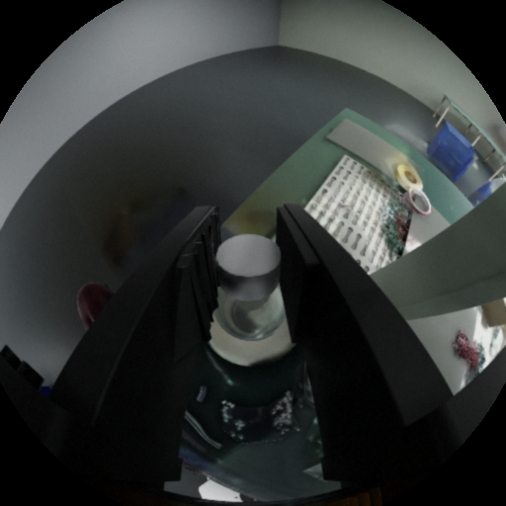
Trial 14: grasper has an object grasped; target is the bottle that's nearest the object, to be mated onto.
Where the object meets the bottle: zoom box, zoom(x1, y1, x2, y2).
zoom(190, 220, 300, 330)
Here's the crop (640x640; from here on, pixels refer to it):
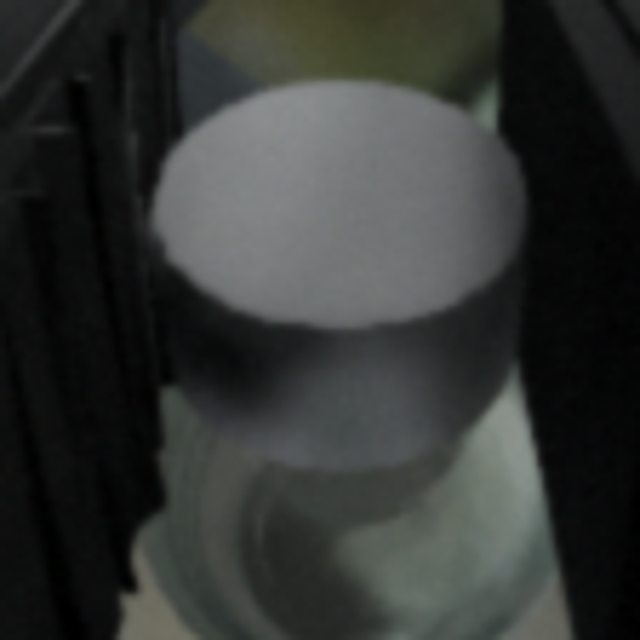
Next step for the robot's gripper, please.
Tilt the object's upper end 29 degrees toward the bottom of the picture, pivoting on its leading end. Move the object 0.07 cm right. Then slide it straight on.
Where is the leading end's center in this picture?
[342, 336]
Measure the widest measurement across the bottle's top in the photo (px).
265 px
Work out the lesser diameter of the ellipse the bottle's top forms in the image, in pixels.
258 px
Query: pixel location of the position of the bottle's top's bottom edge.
[353, 513]
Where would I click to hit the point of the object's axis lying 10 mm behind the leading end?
[340, 232]
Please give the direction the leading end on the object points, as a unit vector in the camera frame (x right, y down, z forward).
[0.00, 0.77, 0.64]
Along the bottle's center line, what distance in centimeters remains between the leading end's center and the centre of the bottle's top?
Can't tell exactly from nearly end-on: probably 0.60 to 1.70 cm. A look from the side would help.
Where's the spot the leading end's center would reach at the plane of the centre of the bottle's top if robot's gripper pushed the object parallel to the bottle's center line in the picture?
[345, 376]
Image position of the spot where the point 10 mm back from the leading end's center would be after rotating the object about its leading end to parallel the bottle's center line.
[339, 298]
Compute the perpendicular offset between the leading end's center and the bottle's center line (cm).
0.07 cm
